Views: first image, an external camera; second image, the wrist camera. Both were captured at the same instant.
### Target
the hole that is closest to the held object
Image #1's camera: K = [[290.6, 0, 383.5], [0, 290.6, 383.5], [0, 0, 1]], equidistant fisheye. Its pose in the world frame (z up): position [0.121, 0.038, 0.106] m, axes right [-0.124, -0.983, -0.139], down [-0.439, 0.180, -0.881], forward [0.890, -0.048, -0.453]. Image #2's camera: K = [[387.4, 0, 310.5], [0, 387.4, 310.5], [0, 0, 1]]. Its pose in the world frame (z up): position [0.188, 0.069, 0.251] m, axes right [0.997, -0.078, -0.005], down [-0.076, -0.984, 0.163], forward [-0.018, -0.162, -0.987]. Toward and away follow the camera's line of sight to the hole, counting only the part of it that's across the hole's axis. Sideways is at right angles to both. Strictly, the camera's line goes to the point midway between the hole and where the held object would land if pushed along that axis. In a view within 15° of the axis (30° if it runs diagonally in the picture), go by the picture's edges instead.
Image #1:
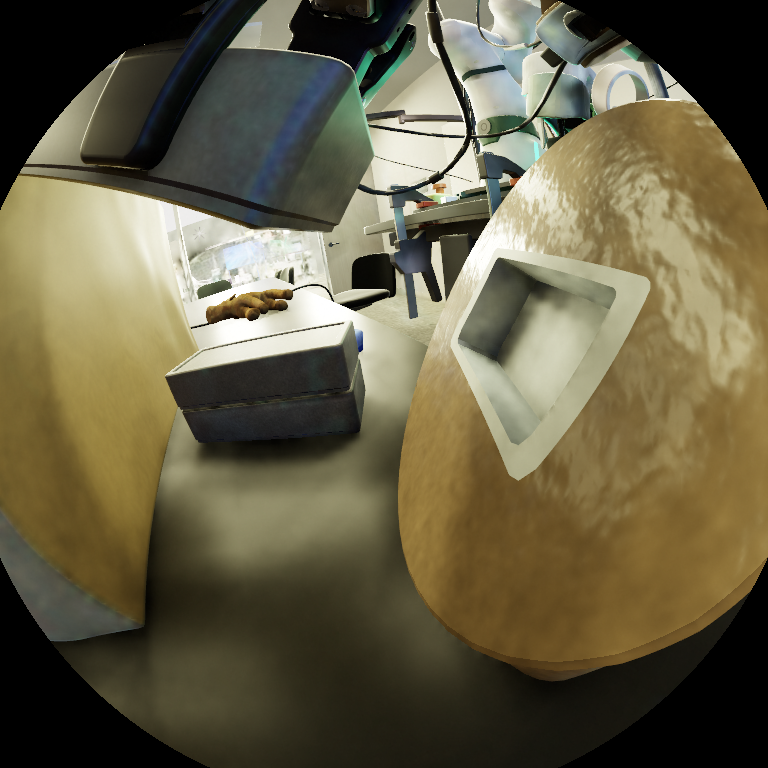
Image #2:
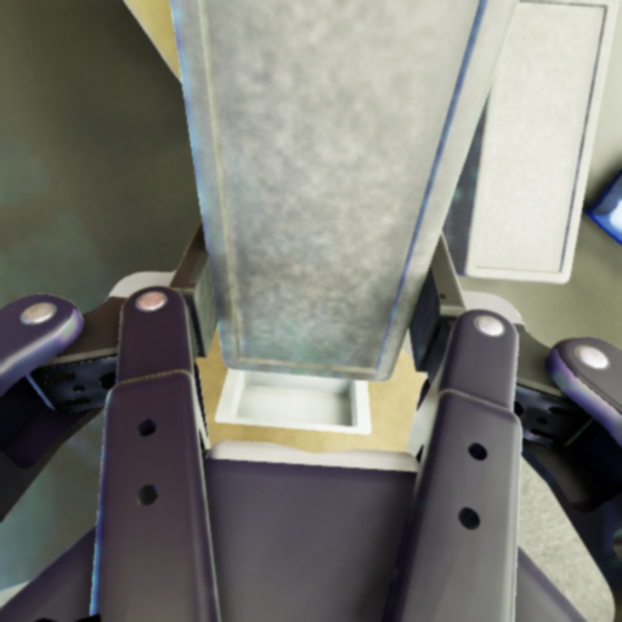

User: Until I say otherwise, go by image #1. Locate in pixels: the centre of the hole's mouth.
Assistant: (508, 323)
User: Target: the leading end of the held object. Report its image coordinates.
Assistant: (341, 175)
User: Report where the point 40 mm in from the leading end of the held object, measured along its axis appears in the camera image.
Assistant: (199, 139)
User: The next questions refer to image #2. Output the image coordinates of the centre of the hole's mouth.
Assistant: (296, 393)
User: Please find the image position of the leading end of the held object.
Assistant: (309, 344)
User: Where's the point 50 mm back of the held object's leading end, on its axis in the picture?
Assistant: (320, 212)
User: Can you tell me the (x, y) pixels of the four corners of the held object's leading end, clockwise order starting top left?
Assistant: (241, 310), (381, 322), (388, 384), (225, 371)
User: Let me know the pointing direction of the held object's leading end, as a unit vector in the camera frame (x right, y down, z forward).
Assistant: [-0.06, 0.72, 0.69]
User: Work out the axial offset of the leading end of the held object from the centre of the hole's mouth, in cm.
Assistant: 4.56 cm
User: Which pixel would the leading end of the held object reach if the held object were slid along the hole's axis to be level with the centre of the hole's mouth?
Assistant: (302, 423)
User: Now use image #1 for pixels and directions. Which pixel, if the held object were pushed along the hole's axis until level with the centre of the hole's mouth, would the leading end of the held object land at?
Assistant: (530, 262)
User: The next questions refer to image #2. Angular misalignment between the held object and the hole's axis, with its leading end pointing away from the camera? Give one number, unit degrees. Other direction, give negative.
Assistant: 4
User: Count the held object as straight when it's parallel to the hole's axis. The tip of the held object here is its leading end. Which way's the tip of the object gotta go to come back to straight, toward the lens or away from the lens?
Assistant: Toward
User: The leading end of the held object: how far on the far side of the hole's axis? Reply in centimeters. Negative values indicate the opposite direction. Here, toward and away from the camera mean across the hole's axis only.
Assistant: -1.51
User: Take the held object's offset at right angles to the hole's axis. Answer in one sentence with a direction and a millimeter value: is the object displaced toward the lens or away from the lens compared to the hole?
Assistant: It is displaced 15.1 mm toward the lens.
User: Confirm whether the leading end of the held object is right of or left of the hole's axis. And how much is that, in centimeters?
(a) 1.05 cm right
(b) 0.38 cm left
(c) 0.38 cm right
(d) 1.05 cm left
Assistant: c
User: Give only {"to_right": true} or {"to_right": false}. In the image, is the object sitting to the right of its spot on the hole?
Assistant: {"to_right": true}
